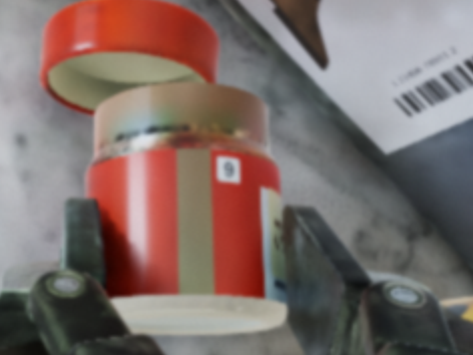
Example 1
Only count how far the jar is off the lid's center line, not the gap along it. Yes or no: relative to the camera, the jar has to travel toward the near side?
No

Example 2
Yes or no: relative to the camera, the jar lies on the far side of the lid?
No

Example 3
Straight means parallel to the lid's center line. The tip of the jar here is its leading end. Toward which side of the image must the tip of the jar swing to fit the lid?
Right

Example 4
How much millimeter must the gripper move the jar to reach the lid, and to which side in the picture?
13 mm to the left

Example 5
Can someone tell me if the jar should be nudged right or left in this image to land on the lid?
It should be nudged left.

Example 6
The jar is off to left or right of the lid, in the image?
Right
